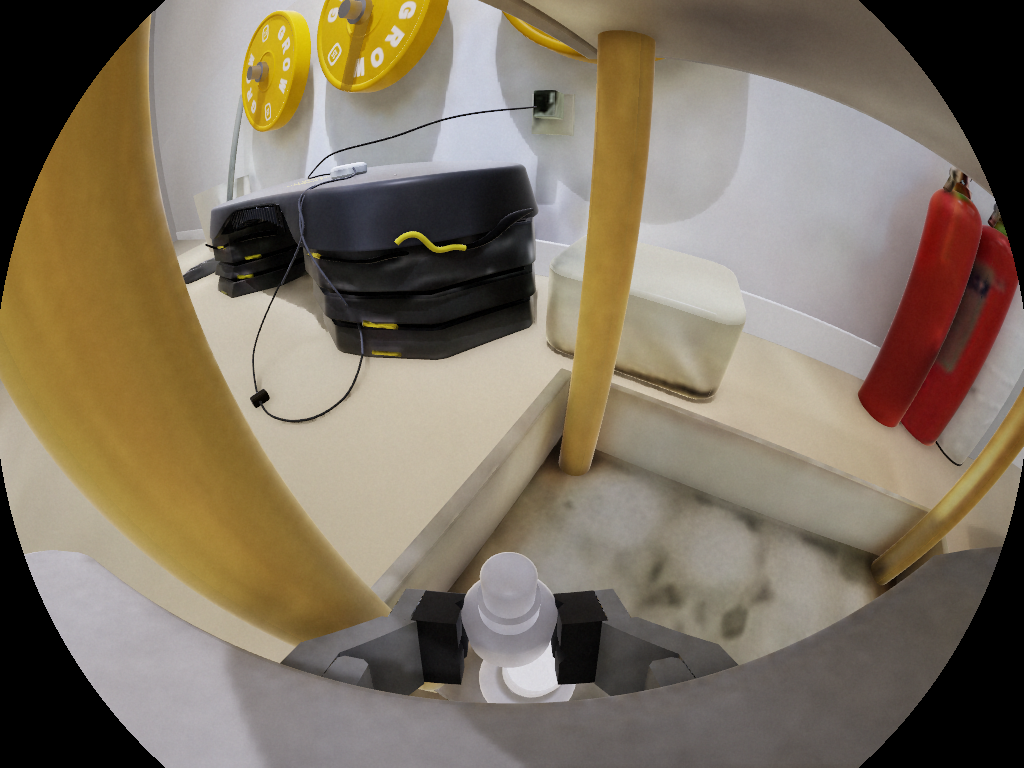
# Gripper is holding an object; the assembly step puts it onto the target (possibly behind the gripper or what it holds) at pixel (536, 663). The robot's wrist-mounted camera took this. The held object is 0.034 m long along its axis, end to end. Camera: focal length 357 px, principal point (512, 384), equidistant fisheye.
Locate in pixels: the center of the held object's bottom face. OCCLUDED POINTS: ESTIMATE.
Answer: (509, 629)
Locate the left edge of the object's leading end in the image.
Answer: (467, 628)
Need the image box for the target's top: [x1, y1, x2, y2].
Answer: [504, 635, 568, 693]
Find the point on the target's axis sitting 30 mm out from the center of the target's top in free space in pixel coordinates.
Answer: (547, 647)
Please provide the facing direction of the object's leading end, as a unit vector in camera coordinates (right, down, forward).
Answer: [0.00, 0.84, 0.54]
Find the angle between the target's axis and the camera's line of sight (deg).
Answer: 7 degrees
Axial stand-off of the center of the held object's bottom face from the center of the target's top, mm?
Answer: Unclear when looking along the axis: roughly 0 to 9 mm. A look from the side would help.
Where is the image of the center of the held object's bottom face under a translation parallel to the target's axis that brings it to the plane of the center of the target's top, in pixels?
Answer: (509, 631)
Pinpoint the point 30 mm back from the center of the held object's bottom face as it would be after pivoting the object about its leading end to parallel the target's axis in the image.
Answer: (509, 598)
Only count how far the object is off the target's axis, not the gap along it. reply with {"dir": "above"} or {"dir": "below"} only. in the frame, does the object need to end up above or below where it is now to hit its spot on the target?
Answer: {"dir": "below"}
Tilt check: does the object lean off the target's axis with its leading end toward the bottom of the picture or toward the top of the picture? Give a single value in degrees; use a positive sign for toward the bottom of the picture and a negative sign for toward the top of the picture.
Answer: +6
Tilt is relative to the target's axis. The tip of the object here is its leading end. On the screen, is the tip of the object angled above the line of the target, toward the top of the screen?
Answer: No
